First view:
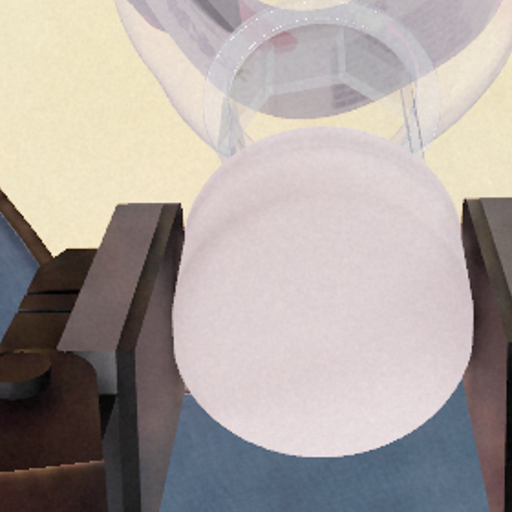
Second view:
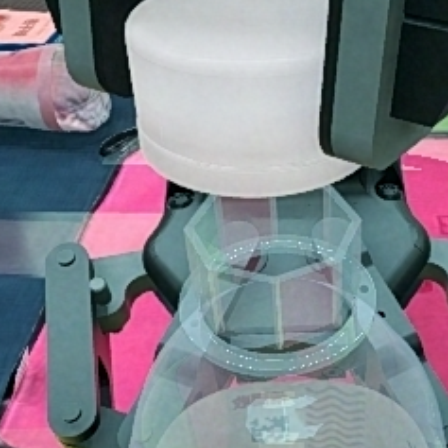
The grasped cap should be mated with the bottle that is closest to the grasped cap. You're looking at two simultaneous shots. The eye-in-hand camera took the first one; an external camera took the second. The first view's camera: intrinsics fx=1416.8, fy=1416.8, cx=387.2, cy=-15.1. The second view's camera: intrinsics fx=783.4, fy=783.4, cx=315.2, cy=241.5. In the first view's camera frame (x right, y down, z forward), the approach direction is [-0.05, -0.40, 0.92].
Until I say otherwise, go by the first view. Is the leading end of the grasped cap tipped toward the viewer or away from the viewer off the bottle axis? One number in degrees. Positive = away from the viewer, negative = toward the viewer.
3
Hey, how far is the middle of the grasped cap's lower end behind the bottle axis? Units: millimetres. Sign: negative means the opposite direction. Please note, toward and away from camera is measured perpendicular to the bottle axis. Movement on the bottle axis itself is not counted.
1.5
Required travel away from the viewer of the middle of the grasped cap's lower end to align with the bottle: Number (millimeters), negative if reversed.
-1.5
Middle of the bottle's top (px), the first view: (324, 166)
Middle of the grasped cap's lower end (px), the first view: (323, 251)
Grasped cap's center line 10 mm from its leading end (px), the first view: (323, 300)
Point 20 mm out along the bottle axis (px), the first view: (324, 258)
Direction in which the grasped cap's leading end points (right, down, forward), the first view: [-0.04, -0.36, 0.93]
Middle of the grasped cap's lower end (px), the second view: (259, 134)
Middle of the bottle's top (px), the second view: (273, 223)
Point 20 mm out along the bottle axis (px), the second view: (265, 105)
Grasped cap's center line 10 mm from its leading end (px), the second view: (256, 64)
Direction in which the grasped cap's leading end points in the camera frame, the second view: [0.00, 0.80, 0.59]
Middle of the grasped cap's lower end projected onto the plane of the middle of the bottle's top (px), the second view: (266, 228)
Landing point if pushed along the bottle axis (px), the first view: (322, 176)
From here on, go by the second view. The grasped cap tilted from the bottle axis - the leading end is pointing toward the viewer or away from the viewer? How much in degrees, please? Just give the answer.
2 deg toward
